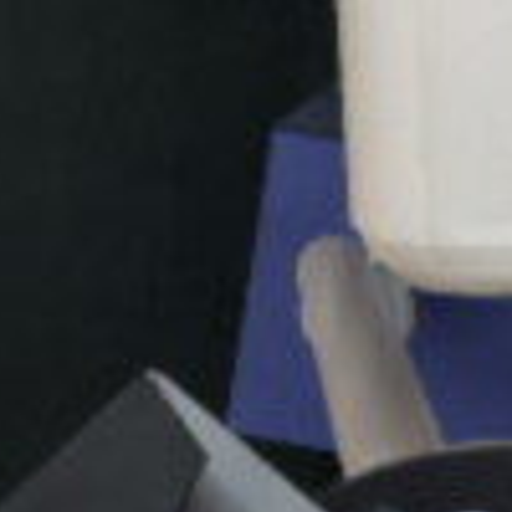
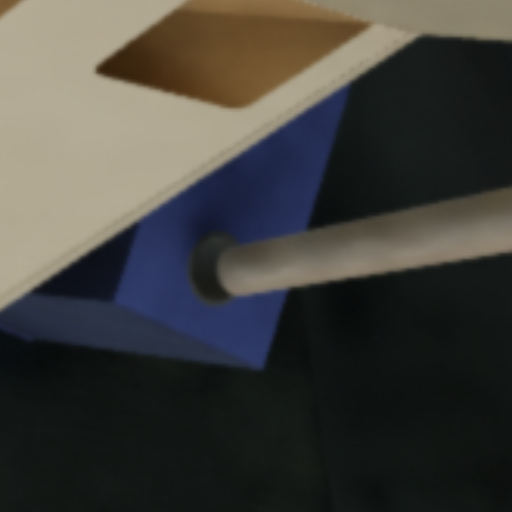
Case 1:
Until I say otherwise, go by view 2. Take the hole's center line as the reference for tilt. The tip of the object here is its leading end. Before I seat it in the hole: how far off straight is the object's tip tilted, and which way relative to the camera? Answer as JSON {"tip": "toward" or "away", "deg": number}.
{"tip": "toward", "deg": 6.0}
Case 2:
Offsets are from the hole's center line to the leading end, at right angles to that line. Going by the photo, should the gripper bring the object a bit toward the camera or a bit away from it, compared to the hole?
A bit away from the camera, 3 mm.
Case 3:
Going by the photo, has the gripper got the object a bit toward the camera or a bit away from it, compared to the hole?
A bit toward the camera, 3 mm.
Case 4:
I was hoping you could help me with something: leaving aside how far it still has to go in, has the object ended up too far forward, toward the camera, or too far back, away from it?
forward
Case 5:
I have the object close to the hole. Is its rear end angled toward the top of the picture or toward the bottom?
Top
